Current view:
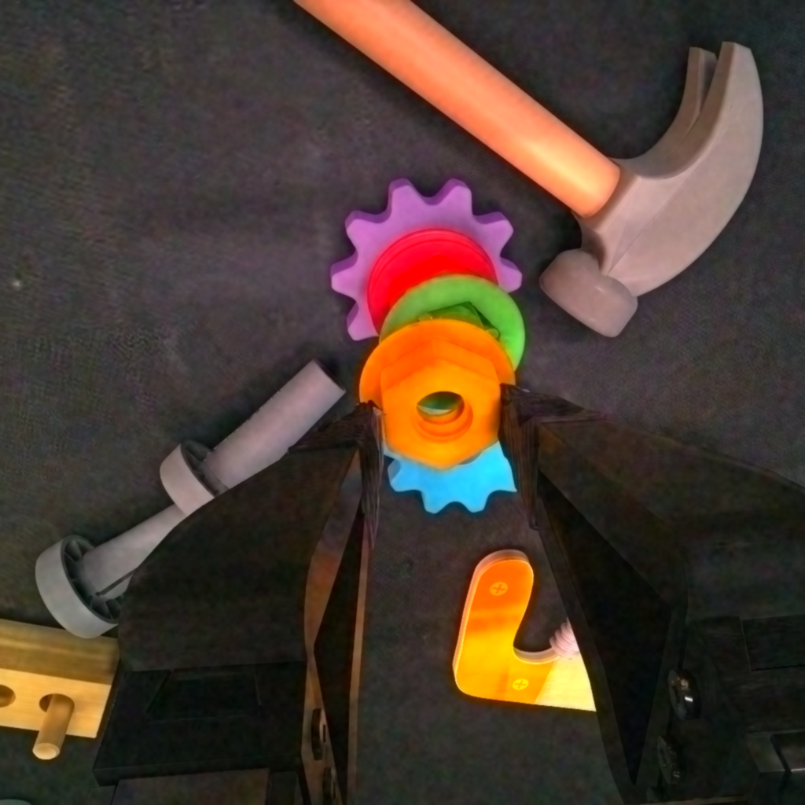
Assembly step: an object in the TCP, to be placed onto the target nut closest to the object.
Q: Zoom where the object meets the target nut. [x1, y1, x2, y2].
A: [270, 260, 570, 560]
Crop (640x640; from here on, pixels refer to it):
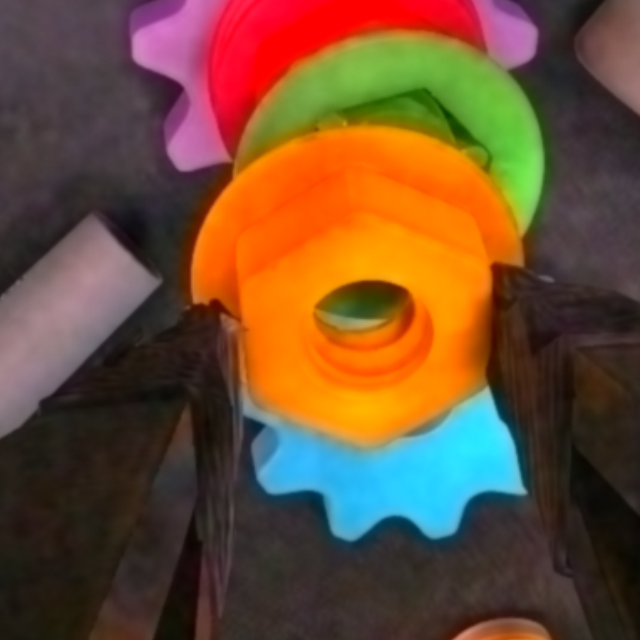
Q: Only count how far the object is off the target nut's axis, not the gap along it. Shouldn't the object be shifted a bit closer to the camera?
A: Yes
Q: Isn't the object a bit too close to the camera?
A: No
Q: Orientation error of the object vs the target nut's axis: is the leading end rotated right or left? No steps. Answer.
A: right
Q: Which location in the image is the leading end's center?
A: (357, 273)
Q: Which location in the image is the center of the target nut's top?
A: (391, 185)
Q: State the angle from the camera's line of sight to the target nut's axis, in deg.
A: 27.5
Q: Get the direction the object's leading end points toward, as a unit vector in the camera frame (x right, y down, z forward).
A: [-0.04, -0.52, 0.86]
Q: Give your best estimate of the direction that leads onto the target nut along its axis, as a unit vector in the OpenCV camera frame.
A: [-0.12, -0.49, 0.86]
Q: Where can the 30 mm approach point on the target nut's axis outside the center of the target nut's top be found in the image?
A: (449, 325)
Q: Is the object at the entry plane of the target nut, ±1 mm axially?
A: no
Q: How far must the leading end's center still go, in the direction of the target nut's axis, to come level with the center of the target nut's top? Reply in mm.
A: 11 mm
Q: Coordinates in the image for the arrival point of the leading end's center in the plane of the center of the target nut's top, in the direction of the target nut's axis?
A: (341, 226)
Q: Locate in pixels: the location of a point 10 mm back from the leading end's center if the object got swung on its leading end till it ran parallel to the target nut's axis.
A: (373, 322)
